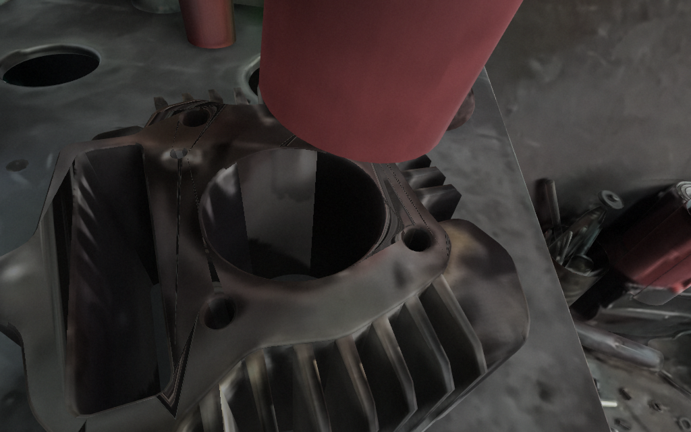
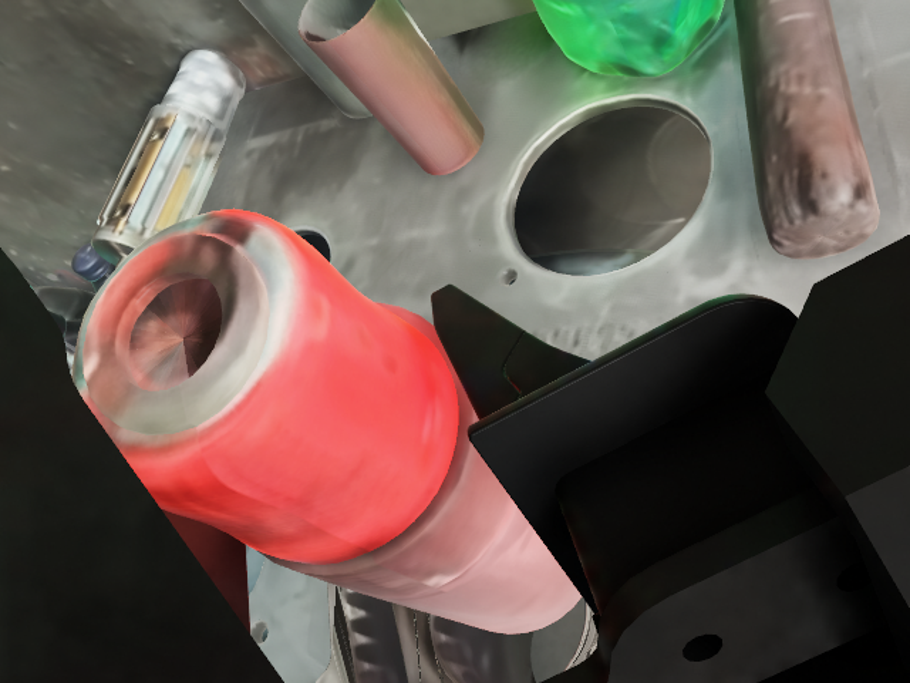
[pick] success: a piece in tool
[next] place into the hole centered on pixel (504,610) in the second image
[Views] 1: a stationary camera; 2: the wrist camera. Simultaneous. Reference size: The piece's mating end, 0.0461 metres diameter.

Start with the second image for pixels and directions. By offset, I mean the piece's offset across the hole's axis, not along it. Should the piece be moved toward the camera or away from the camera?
away from the camera
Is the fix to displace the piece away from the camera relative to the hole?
Yes
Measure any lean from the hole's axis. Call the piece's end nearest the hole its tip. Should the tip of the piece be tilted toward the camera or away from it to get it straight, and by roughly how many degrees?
Toward the camera, 9.0°
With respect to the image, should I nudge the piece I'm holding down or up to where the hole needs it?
down
